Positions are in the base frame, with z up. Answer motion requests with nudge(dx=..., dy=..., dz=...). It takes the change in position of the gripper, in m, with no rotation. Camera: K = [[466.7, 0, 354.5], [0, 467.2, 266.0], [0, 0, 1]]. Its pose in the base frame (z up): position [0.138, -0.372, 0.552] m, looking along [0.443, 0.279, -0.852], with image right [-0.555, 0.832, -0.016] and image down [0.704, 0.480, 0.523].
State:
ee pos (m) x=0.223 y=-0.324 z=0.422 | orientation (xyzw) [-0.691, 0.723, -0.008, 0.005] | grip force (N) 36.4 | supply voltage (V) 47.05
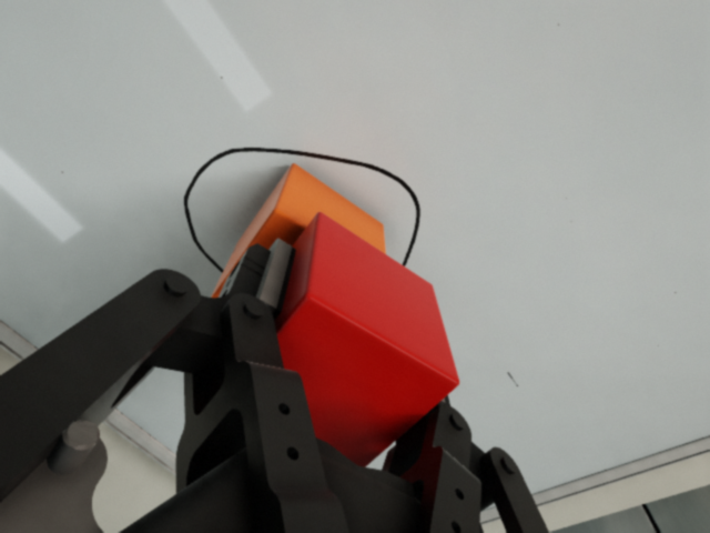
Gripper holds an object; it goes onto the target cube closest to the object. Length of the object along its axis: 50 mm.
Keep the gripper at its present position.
nudge(dx=0.000, dy=0.000, dz=0.000)

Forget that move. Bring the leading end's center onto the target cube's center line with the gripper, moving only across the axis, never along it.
nudge(dx=0.010, dy=-0.012, dz=0.000)
